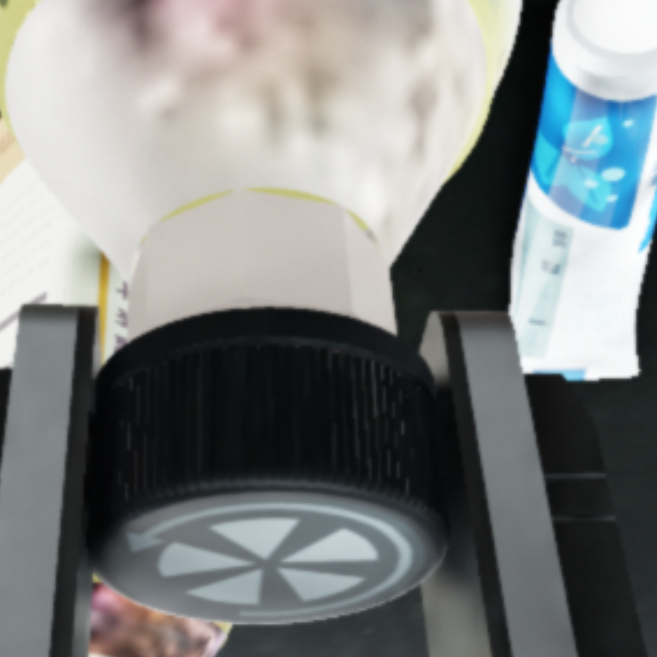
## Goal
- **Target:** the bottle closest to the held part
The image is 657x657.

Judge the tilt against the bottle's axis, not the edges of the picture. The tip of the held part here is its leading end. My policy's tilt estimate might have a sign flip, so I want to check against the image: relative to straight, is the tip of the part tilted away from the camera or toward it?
The tip is tilted toward the camera.

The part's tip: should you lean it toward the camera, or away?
away
